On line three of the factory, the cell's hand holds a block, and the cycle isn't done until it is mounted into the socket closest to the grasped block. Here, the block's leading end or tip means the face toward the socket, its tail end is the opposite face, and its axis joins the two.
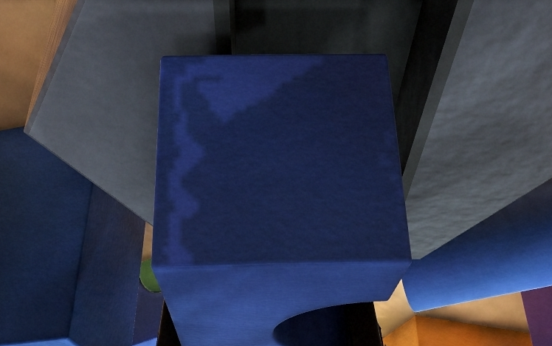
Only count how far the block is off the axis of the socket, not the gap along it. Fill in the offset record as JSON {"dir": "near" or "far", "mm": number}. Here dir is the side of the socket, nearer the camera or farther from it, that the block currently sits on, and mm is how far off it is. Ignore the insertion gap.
{"dir": "far", "mm": 2}

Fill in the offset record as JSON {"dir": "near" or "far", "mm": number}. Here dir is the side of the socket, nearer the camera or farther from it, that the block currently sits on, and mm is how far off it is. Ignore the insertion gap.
{"dir": "far", "mm": 2}

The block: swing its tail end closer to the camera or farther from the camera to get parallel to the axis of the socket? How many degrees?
7 degrees closer

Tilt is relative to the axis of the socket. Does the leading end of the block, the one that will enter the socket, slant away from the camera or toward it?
toward

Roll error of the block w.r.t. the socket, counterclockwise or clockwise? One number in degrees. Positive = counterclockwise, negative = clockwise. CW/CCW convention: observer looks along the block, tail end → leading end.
-1

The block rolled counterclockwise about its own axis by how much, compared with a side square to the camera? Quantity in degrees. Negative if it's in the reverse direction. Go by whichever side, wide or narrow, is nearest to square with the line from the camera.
-2
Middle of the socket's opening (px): (325, 134)
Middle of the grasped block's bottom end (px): (268, 165)
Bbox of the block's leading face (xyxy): [158, 50, 387, 236]
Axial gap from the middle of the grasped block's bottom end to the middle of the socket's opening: 6 mm
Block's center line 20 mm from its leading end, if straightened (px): (268, 245)
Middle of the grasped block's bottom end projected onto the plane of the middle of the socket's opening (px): (268, 142)
